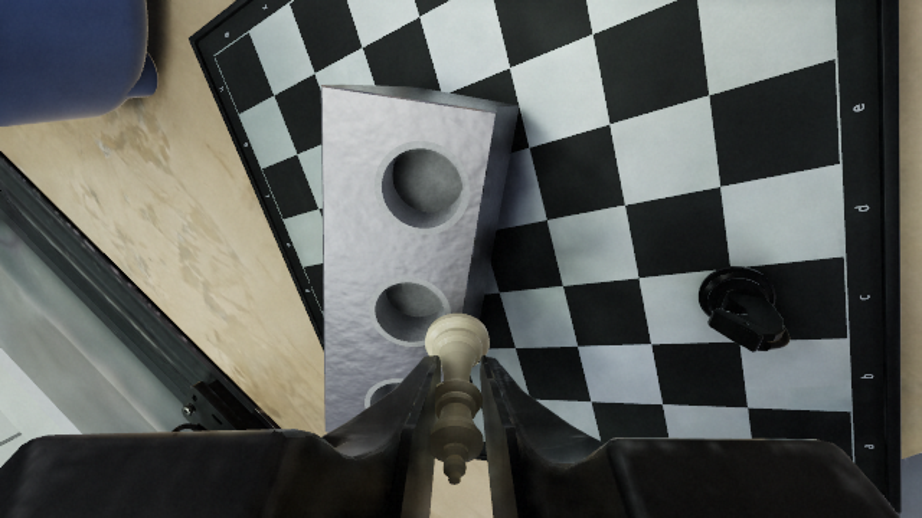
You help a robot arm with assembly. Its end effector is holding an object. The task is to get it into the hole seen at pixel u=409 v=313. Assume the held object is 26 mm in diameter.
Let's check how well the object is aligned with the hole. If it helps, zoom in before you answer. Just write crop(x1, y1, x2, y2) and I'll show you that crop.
crop(300, 198, 620, 518)
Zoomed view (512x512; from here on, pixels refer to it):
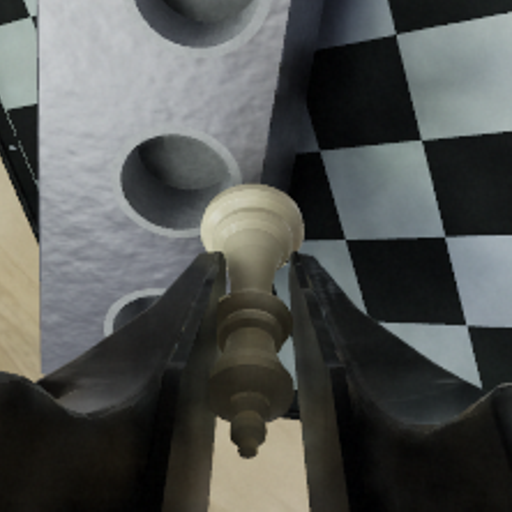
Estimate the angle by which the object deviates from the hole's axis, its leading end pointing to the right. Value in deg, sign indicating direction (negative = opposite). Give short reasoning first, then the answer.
Leading end at (252, 224)
50 mm back along its center line: (248, 395)
If it were straight, that would be at (240, 391)
The difference has a component of 9.3 px to the right
At about 5.46 px/mm, that's 9.3 / 5.46 = 1.7 mm
Its rear end leans asin(1.7 / 50) = 2° that way, so its leading end points to the left
Answer: -2
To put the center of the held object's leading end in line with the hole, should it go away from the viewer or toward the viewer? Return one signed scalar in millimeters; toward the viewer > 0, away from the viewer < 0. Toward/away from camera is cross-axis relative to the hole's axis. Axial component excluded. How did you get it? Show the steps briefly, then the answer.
Leading end at (252, 224), hole at (176, 184)
Gap along the axis ≈ 3.9 mm
Pushed straight in, it lands at (253, 215)
Its miss has a component of 18.6 px away from the viewer
Scale that way ≈ 3.22 px/mm
Offset = 18.6 / 3.22 = 5.8 mm
Answer: 5.8
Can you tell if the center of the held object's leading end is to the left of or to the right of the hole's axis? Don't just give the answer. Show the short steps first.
Leading end at (252, 224), hole at (176, 184)
Gap along the axis ≈ 3.9 mm
Pushed straight in, it lands at (253, 215)
Its miss has a component of 81.3 px to the right
Scale that way ≈ 3.87 px/mm
Offset = 81.3 / 3.87 = 21.0 mm
Answer: Right
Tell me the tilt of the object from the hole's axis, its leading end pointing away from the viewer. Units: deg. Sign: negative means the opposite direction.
-1
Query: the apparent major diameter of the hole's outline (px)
113
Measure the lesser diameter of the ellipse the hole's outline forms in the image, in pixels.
94
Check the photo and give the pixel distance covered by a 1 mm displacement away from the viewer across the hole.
3.3
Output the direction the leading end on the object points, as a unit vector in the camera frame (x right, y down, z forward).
[0.01, -0.44, 0.90]
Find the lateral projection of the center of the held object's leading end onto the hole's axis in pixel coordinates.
(173, 192)
